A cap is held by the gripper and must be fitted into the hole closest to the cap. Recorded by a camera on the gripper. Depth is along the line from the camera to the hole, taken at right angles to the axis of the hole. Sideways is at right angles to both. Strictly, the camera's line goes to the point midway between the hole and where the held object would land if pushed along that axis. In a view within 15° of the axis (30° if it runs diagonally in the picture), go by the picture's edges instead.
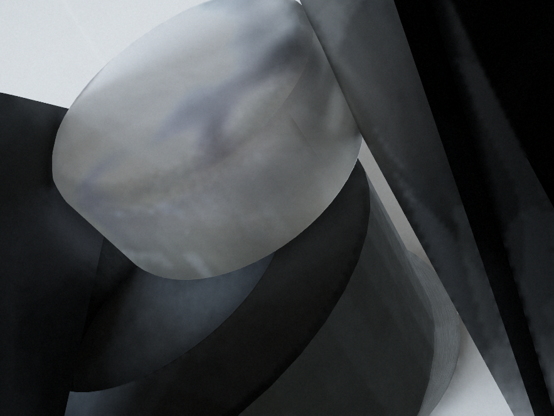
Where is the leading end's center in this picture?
x=233, y=165
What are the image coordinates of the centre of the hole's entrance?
x=153, y=266
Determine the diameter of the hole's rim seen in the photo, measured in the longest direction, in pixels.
300 px
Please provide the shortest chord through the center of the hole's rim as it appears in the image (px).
146 px
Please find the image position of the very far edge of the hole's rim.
x=127, y=212
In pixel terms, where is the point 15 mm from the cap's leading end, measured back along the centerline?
x=180, y=94
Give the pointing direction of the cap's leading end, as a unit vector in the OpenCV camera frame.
[0.48, 0.64, 0.60]
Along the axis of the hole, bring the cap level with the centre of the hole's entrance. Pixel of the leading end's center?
x=259, y=205
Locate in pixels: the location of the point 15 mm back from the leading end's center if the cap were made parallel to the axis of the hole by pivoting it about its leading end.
x=180, y=85
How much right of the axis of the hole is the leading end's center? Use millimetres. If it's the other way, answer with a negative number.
+19.3
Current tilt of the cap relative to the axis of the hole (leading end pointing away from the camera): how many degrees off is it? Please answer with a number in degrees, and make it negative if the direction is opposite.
+10
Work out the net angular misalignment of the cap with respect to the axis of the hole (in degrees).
10°
